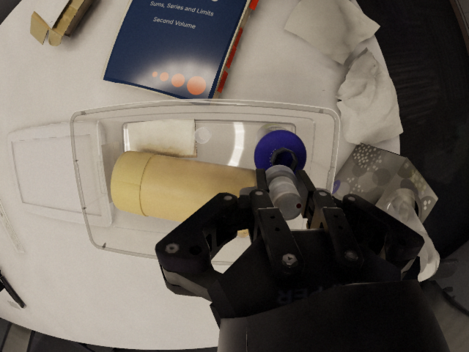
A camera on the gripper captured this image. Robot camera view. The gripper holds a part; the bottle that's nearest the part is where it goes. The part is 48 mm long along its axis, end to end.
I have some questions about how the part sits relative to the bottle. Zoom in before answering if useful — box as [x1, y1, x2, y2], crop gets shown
[230, 140, 330, 240]
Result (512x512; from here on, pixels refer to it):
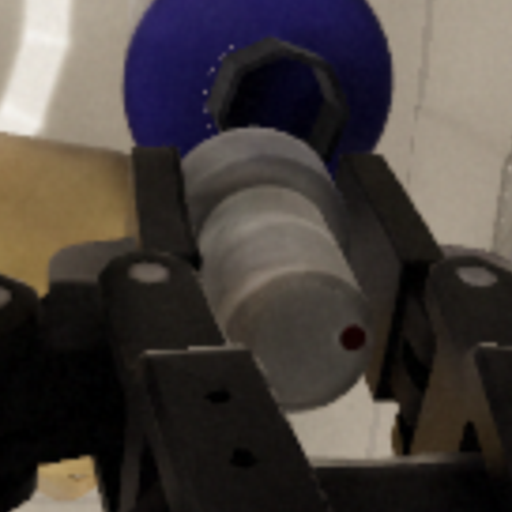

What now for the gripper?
Shift the part 8 mm to the right and 13 mm toward the top of the picture. Then push it straight on.
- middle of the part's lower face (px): (249, 212)
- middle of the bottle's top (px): (284, 115)
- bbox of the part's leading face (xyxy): [160, 126, 335, 294]
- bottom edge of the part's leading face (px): (243, 294)
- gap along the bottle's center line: 12 mm
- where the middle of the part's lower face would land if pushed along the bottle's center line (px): (236, 190)
